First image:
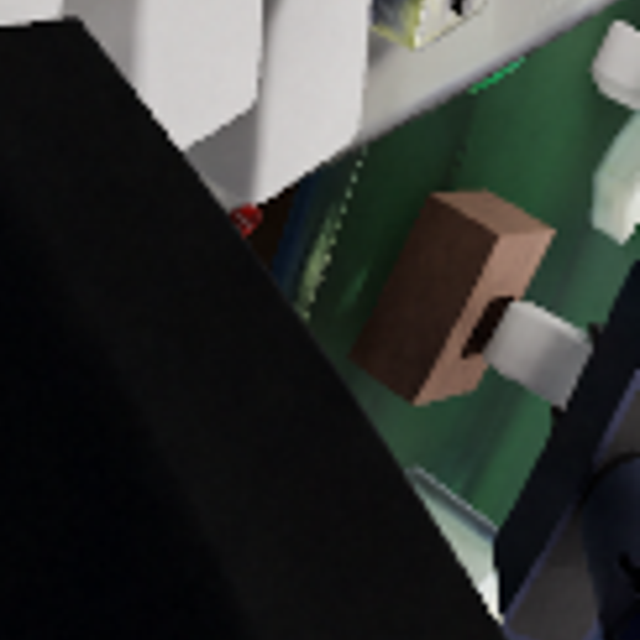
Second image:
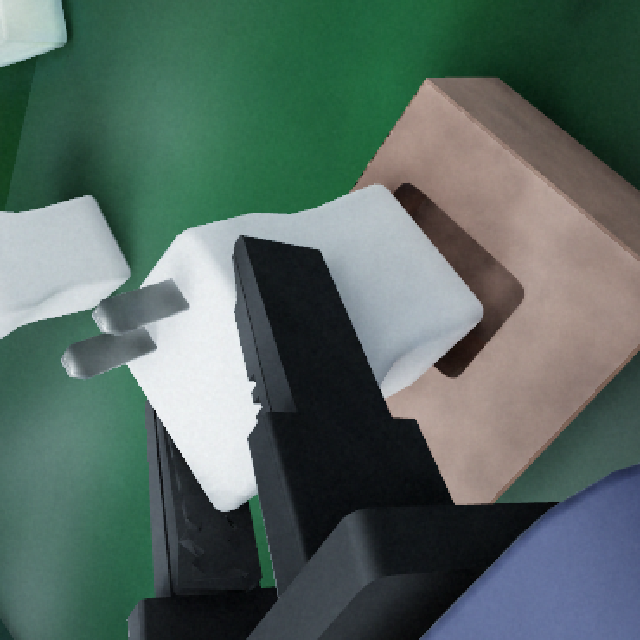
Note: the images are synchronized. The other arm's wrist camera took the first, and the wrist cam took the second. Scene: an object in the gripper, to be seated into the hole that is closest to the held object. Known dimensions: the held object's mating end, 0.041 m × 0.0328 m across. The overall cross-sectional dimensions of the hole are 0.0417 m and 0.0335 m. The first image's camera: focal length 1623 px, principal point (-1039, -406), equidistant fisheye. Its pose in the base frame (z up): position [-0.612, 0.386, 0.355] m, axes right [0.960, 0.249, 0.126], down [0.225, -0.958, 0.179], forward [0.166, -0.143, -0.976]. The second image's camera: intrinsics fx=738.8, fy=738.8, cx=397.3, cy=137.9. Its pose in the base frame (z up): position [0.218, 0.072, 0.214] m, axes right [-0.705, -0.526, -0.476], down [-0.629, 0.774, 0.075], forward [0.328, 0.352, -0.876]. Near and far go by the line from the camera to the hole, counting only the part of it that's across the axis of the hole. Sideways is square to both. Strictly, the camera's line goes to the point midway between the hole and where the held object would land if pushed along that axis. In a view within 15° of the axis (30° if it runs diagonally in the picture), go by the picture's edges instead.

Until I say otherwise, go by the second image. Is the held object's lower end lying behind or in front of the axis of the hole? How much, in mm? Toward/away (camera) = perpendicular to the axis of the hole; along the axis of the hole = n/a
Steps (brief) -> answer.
The second image: leading end at (394, 283), hole at (428, 280)
The first image: leading end at (505, 331), hole at (487, 326)
Let g be the gap along the axis, d the offset away from the second image's camera, and s the offset downward in the second image
s ≈ -3.2 mm
In the second image it looks 7.6 mm out along the axis: 0.5 g + 0.87 d + 0.01 s = 7.6
In the first image it looks 10.0 mm out along the axis: 0.95 g + 0.04 d - 0.32 s = 10.0
Solving: g = 9.3 mm, d = 3.4 mm
So: Behind, 3.4 mm
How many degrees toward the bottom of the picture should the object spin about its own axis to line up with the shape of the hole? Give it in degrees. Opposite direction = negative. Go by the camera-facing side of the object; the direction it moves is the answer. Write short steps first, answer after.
Across its leading end, its midline runs from (345, 220) to (447, 351)
Matched to the hole, that would run from (340, 226) to (454, 344)
So it's rolled about 7° toward the bottom of the picture
So: -7
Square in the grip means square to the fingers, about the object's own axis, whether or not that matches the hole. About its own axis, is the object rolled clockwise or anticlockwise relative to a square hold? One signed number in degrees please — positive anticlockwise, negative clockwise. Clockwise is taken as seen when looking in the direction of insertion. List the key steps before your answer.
Across its leading end, its midline runs from (345, 220) to (447, 351)
Square in the fingers, that would run from (339, 227) to (454, 343)
So it's rolled about 8° clockwise
So: -8
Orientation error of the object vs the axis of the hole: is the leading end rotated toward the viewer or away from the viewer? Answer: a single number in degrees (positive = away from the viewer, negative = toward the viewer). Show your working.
Leading end at (394, 283)
50 mm back along its center line: (252, 349)
If it were straight, that would be at (265, 350)
The difference has a component of 11.3 px away from the viewer
At about 4.07 px/mm, that's 11.3 / 4.07 = 2.8 mm
Its tail end leans asin(2.8 / 50) = 3° that way, so its leading end points toward the viewer
So: -3
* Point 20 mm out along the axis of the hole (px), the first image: (515, 344)
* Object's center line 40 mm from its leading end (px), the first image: (563, 363)
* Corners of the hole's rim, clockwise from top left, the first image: (488, 299), (517, 294), (487, 353), (456, 360)
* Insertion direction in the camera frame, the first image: [-0.13, -0.18, 0.98]
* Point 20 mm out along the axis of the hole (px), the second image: (390, 301)
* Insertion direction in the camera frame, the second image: [0.48, -0.08, 0.88]
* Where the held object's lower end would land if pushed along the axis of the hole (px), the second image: (412, 274)
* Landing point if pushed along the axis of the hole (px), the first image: (492, 322)
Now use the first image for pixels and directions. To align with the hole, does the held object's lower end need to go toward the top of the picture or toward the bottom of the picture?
Down
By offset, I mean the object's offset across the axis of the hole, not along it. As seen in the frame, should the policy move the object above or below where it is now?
Below
